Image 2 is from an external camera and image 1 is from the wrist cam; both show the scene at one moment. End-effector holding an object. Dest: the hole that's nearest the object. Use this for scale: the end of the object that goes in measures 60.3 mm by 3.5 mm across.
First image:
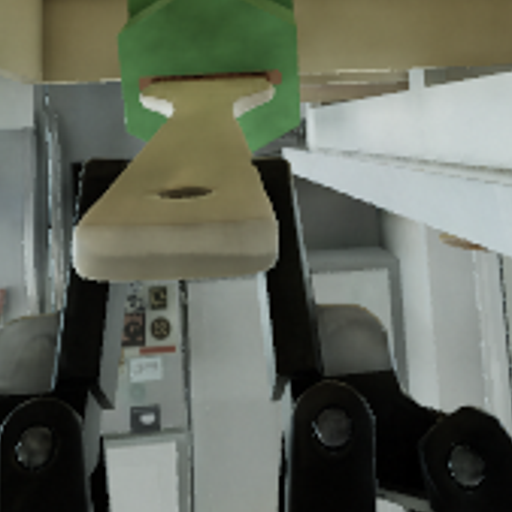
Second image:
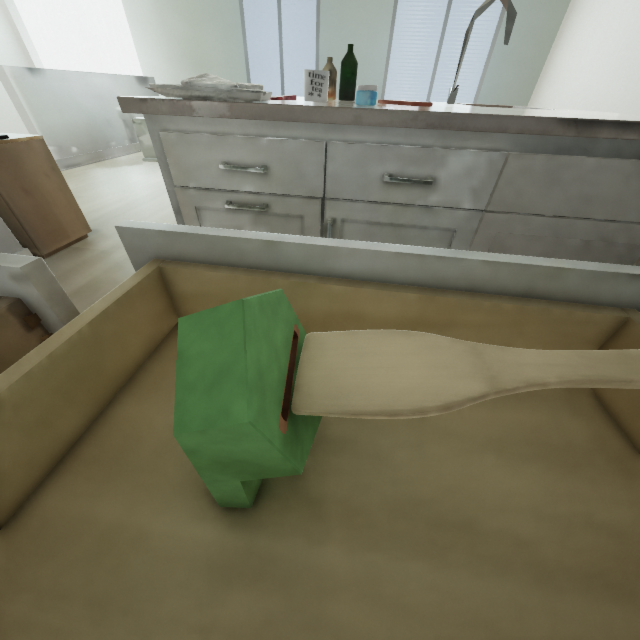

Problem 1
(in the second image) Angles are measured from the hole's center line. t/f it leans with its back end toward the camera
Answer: false
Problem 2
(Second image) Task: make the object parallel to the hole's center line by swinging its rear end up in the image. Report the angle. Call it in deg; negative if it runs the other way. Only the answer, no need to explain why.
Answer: 12.3
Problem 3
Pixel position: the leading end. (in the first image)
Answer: [209, 83]
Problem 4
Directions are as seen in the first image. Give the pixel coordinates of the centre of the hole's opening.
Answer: [210, 81]
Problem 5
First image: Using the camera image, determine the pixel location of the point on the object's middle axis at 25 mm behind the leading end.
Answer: [208, 86]
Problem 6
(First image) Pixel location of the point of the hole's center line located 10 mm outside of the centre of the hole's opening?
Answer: [209, 87]
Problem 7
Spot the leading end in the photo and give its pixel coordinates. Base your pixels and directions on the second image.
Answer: [298, 368]
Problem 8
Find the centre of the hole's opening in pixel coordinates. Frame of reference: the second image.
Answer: [291, 369]
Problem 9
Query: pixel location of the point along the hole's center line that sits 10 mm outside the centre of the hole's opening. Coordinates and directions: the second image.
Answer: [306, 366]
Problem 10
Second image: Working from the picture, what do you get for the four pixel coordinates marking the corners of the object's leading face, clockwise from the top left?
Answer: [304, 334], [304, 337], [290, 411], [289, 408]
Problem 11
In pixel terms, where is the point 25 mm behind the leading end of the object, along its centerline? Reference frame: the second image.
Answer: [340, 368]
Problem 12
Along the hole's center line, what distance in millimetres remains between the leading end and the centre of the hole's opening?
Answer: 4 mm
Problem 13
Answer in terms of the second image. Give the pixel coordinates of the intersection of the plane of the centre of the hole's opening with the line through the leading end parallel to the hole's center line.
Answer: [291, 369]
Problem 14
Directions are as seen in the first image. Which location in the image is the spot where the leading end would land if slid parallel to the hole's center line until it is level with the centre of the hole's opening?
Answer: [209, 80]
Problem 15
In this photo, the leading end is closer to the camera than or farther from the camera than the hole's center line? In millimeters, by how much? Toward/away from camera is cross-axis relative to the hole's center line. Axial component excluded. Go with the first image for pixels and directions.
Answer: 0 mm
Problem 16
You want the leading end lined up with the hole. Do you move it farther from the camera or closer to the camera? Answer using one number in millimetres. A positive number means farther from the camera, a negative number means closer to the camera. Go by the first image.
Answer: 0
